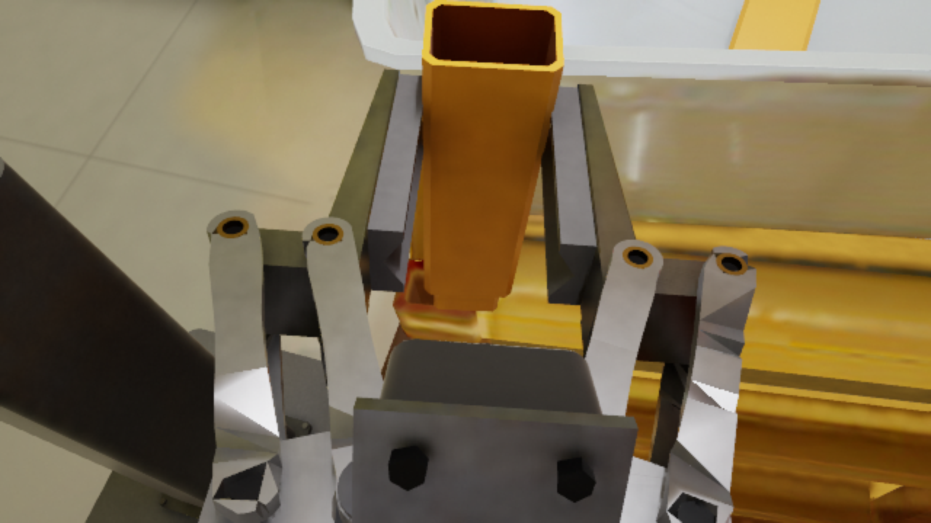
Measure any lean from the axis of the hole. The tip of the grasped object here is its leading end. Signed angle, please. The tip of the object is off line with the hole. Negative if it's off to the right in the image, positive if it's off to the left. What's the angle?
8°
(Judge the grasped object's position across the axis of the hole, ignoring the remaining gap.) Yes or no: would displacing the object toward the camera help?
No
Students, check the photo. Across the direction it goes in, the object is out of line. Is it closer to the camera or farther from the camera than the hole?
Closer
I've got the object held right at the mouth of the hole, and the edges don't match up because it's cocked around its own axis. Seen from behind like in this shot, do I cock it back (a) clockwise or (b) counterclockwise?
a
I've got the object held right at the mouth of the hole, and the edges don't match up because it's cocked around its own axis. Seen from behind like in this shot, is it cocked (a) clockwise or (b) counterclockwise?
b
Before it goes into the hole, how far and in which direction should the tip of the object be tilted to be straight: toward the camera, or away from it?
2° toward the camera
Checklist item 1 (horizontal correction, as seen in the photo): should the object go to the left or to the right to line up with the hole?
Left
